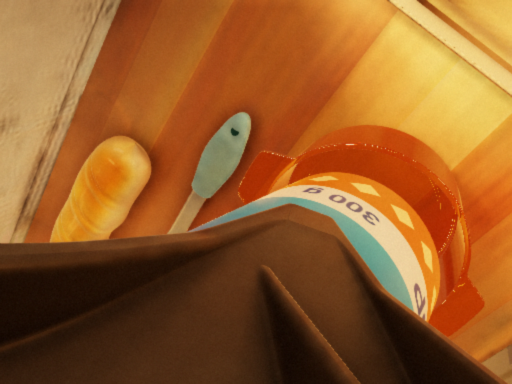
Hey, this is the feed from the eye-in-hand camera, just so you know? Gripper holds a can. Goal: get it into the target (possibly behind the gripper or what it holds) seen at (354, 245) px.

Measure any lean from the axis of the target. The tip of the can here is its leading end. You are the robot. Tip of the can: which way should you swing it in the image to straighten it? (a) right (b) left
b
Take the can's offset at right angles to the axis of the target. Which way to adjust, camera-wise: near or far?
Far.
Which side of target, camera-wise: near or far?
Near.
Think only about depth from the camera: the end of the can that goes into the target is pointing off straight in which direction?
Away from the camera
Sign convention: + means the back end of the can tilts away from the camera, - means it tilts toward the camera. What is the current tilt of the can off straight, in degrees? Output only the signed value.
-6
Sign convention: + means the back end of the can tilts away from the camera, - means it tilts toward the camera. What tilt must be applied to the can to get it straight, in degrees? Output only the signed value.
+6
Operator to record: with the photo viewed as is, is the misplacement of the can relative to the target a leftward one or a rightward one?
Leftward
